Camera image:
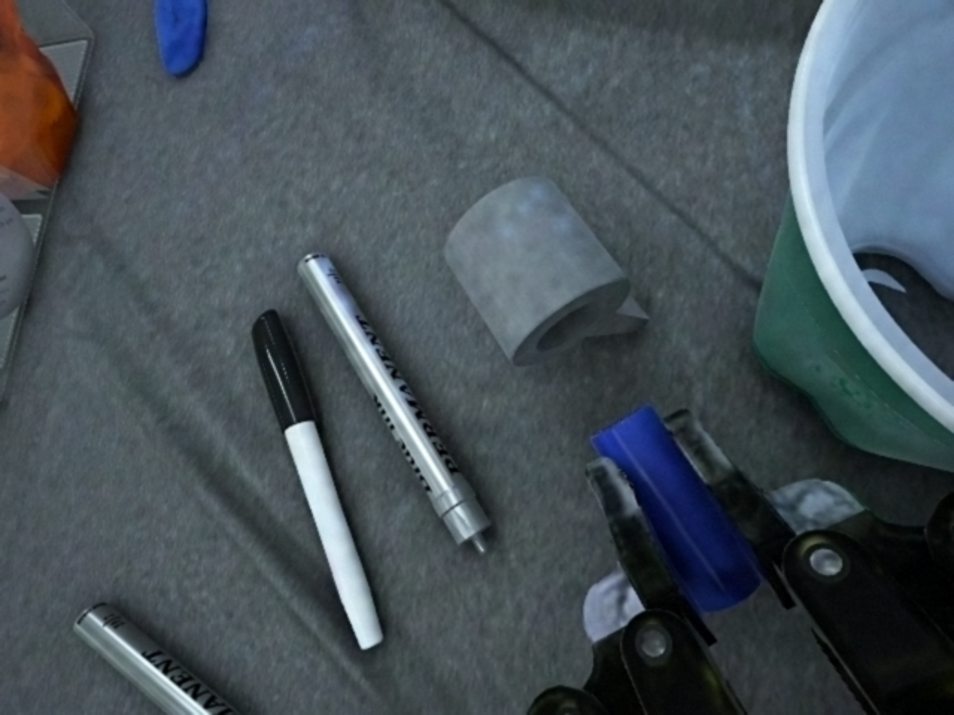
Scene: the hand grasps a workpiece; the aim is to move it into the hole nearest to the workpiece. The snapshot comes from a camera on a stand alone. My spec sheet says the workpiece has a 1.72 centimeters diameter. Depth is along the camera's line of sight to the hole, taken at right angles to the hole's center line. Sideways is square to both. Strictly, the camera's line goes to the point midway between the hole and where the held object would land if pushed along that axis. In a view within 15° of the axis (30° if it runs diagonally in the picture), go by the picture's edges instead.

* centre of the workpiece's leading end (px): (619, 420)
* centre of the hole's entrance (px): (571, 326)
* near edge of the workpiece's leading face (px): (618, 421)
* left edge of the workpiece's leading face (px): (588, 438)
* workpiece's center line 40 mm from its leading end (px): (719, 576)
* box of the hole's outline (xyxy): [536, 299, 606, 350]
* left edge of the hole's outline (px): (537, 349)
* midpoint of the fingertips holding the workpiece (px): (650, 466)
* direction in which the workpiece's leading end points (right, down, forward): [-0.50, -0.84, 0.22]
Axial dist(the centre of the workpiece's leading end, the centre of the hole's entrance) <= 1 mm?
no
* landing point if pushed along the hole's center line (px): (555, 329)
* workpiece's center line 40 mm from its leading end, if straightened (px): (727, 578)
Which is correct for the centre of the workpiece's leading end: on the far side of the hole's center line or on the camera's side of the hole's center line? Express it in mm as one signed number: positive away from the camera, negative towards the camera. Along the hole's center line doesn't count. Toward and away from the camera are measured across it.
-6.1
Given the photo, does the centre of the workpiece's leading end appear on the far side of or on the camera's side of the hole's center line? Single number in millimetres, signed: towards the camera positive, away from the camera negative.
6.1
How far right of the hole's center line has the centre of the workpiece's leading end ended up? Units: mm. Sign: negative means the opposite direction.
-3.8
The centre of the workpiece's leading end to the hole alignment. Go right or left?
right
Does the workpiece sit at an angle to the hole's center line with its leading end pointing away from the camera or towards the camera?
towards
